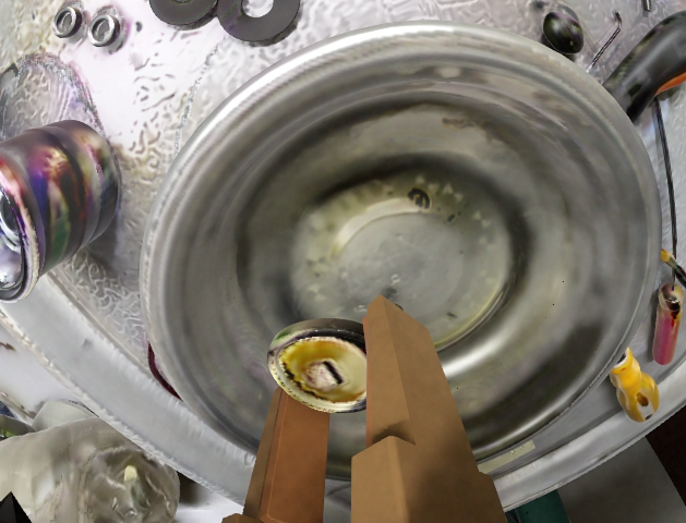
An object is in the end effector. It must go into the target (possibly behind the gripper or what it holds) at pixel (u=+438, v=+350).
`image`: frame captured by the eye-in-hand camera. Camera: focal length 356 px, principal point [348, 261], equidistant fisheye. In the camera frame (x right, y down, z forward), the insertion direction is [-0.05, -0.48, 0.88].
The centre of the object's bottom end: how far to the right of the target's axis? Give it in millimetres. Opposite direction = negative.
-25
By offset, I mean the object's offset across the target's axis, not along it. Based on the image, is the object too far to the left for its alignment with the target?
Yes
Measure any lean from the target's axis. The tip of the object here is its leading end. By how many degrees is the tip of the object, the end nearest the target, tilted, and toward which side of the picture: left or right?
4° to the right
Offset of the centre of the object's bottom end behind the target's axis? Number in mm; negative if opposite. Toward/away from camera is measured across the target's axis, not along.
-7
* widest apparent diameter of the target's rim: 485 px
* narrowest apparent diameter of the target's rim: 395 px
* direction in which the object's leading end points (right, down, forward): [0.01, -0.47, 0.88]
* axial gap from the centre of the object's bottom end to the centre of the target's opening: 4 mm
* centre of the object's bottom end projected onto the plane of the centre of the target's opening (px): [330, 350]
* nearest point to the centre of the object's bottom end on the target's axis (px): [442, 362]
